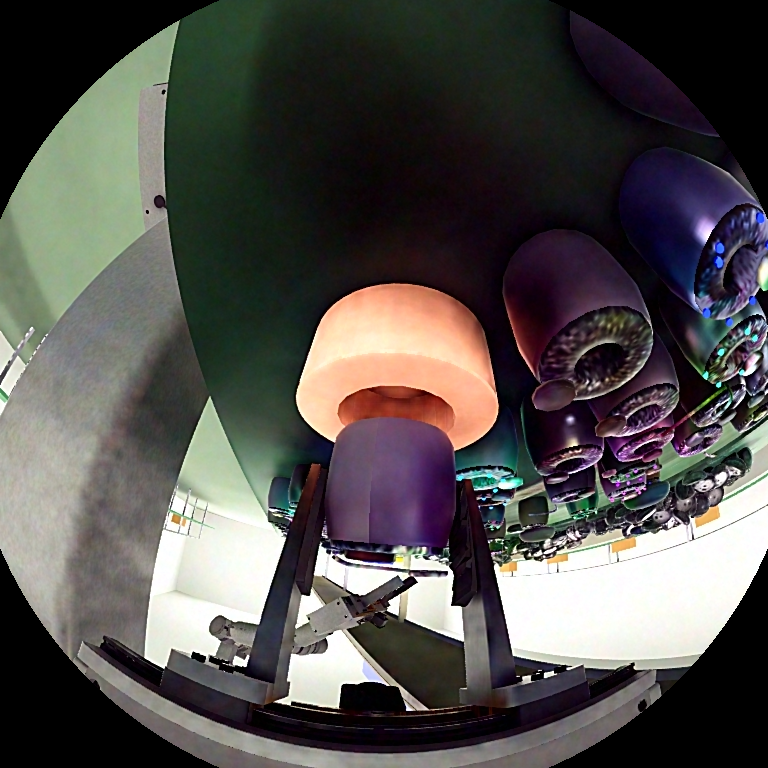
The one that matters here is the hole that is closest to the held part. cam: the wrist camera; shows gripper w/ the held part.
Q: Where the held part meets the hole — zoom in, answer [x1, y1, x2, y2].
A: [210, 340, 560, 690]
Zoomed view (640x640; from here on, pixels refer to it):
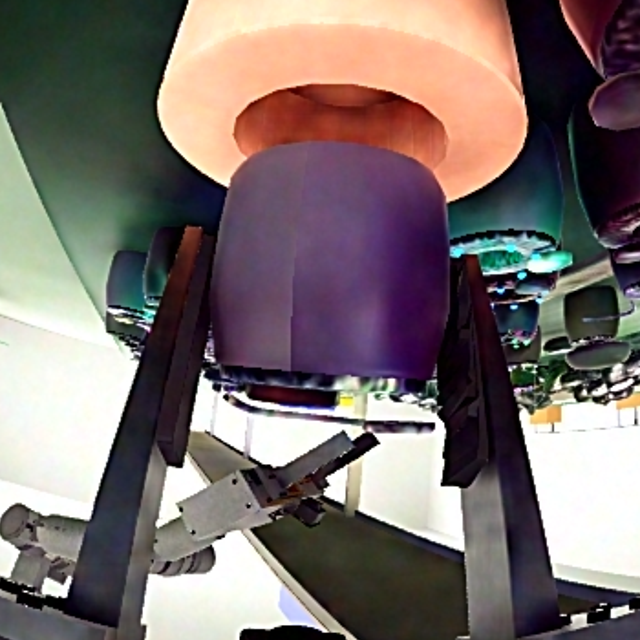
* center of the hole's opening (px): (340, 147)
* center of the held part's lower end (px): (337, 187)
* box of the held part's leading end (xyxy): [234, 139, 440, 220]
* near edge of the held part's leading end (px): (341, 139)
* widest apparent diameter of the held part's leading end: 207 px
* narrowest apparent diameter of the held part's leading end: 79 px
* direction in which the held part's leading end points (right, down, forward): [0.08, -0.83, 0.55]
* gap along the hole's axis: 10.5 mm
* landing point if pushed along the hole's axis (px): (340, 148)
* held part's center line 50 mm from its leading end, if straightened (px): (319, 404)
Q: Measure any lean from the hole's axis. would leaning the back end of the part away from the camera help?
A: no
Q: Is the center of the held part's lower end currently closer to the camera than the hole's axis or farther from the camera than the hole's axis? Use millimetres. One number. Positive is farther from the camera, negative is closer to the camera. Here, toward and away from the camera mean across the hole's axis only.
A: +0.6
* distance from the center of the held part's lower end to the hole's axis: 0.6 mm
